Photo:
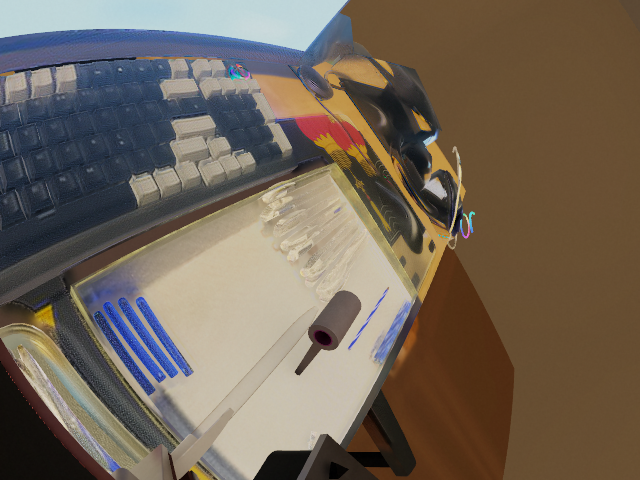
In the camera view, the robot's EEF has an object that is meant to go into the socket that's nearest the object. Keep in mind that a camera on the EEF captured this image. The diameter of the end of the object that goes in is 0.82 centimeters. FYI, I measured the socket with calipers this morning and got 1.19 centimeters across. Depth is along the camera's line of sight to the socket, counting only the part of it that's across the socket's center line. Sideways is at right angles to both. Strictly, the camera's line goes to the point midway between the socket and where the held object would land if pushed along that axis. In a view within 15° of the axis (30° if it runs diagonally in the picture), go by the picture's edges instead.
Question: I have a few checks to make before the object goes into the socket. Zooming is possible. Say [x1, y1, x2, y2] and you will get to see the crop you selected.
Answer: [230, 230, 380, 380]
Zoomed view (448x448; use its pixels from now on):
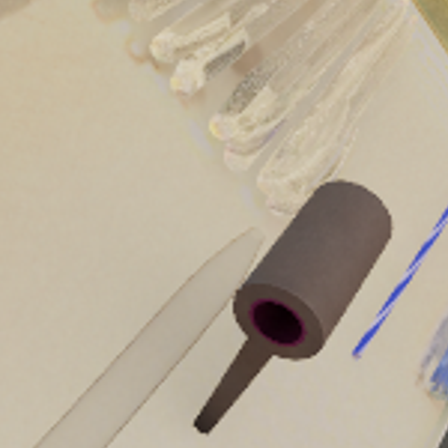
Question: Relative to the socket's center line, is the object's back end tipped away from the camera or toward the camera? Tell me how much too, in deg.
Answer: 5.8° away
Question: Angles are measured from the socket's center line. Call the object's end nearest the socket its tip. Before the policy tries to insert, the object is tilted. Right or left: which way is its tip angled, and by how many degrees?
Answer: Right, 1.5 degrees
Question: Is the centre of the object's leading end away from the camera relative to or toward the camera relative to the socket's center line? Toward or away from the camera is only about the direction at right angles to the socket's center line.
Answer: toward
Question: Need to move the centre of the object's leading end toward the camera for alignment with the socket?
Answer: no
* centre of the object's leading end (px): x=257, y=233
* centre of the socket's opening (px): x=277, y=323
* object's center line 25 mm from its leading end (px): x=186, y=316
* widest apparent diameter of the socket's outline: 56 px
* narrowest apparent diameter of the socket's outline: 34 px
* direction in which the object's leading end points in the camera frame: [0.51, -0.47, 0.72]
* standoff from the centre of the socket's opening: 0.19 cm
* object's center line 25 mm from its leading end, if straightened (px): x=193, y=312
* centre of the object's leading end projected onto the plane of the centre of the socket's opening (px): x=261, y=228
